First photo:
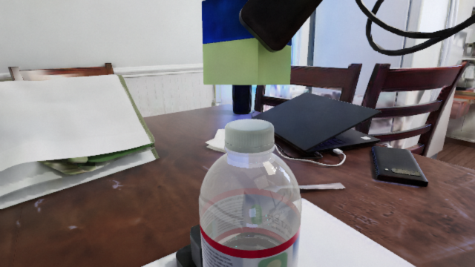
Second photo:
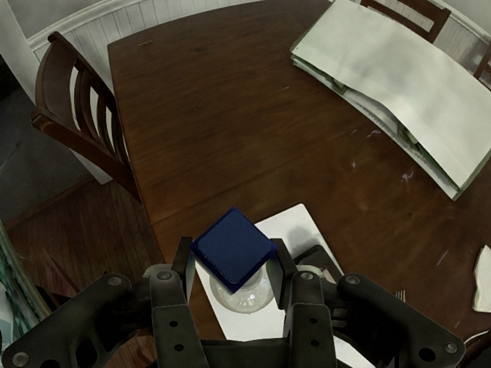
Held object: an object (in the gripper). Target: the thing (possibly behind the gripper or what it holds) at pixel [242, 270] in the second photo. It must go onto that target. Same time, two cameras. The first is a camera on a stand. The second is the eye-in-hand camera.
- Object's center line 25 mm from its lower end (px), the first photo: (248, 32)
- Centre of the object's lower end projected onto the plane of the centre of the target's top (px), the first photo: (248, 128)
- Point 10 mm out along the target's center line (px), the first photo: (249, 107)

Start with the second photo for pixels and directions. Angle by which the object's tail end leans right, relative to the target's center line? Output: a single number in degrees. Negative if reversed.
+7
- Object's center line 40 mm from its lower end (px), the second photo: (234, 247)
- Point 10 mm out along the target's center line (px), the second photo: (242, 267)
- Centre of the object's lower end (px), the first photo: (247, 84)
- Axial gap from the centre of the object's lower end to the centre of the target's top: 23.2 mm
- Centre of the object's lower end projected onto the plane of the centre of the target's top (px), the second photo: (232, 267)

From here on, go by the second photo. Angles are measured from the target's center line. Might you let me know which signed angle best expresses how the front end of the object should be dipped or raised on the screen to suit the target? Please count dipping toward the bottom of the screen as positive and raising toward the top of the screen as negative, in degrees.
+2°

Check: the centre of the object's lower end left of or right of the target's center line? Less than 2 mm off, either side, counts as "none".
Left

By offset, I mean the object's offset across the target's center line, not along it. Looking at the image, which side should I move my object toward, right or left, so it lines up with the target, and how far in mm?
Right, 7.5 mm
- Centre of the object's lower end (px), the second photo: (230, 260)
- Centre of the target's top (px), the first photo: (249, 124)

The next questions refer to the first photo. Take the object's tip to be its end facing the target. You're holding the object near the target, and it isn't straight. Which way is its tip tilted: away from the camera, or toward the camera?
toward

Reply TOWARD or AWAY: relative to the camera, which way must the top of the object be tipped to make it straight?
TOWARD
